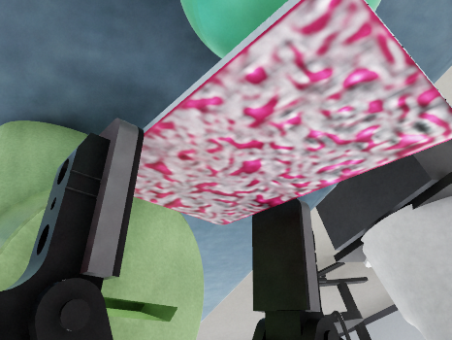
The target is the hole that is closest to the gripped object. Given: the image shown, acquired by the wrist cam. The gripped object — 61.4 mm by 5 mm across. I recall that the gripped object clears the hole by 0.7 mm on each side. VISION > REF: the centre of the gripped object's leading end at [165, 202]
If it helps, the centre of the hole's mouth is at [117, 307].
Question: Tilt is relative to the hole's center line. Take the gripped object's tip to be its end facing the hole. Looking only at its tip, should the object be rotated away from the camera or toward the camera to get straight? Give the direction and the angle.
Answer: Toward the camera, 8°
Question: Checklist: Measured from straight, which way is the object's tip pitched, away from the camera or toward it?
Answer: The tip is pitched 8° away from the camera.
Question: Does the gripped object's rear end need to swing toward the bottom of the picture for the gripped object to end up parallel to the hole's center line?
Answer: yes
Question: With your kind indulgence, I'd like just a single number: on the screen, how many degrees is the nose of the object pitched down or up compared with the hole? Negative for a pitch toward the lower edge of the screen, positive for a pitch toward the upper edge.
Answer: -15°
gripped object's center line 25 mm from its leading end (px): [208, 179]
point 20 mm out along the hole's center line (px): [149, 319]
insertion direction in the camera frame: [-0.72, 0.11, 0.68]
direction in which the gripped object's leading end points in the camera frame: [-0.64, 0.39, 0.66]
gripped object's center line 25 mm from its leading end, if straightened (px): [215, 200]
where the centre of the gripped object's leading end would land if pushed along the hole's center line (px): [133, 204]
